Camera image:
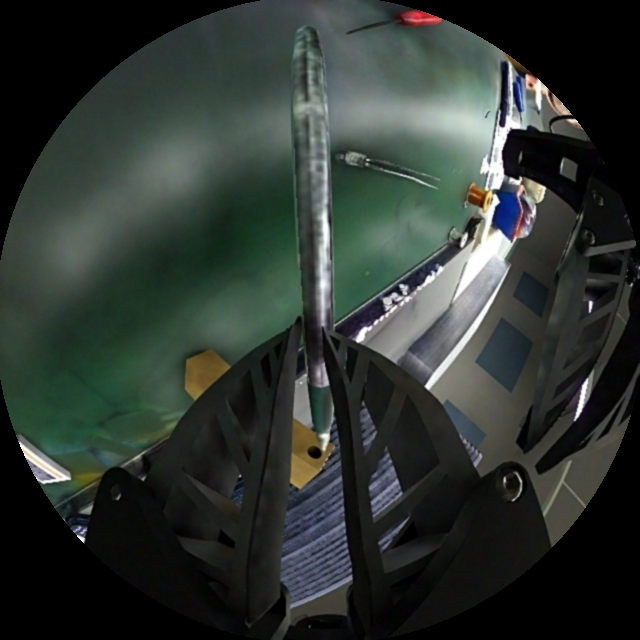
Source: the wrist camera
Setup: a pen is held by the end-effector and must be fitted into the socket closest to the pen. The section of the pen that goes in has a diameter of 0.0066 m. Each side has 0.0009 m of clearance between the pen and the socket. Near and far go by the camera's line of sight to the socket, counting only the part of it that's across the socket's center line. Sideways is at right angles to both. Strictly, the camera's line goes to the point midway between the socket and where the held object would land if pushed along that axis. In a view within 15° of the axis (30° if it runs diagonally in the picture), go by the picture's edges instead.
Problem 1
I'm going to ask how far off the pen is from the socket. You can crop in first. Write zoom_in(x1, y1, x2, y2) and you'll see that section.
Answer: zoom_in(290, 390, 390, 490)
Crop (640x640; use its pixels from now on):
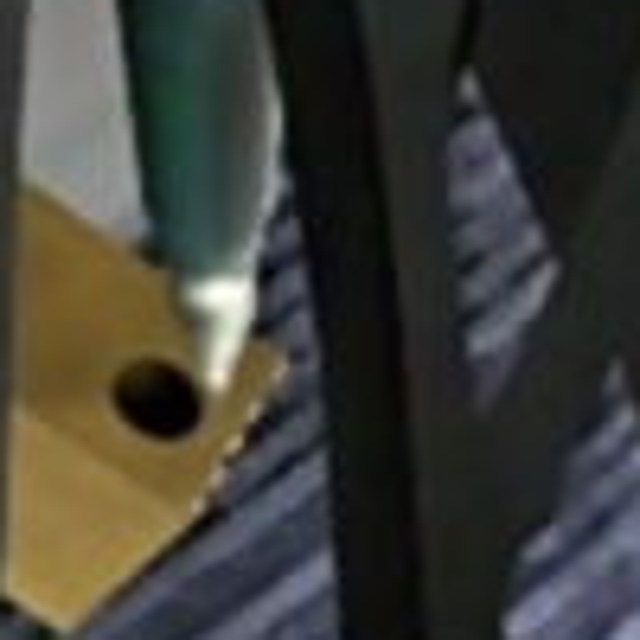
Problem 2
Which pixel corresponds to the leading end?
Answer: (217, 394)
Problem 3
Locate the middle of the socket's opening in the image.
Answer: (157, 399)
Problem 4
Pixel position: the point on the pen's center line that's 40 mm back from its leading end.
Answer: (203, 85)
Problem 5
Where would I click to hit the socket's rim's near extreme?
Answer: (130, 427)
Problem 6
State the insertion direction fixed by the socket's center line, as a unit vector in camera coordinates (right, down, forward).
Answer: [-0.40, 0.83, 0.39]
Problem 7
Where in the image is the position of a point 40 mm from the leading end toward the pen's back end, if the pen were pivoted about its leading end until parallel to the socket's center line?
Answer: (461, 112)
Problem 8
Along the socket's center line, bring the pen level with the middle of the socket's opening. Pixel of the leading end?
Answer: (202, 410)
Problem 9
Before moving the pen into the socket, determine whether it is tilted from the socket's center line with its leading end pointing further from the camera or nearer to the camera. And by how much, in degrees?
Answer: further, 15°
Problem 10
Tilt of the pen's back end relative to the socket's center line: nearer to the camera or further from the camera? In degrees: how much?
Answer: nearer, 15°
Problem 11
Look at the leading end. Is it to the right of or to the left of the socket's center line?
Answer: right
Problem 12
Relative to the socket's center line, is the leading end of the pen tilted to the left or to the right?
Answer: right
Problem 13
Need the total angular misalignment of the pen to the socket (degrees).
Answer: 26°
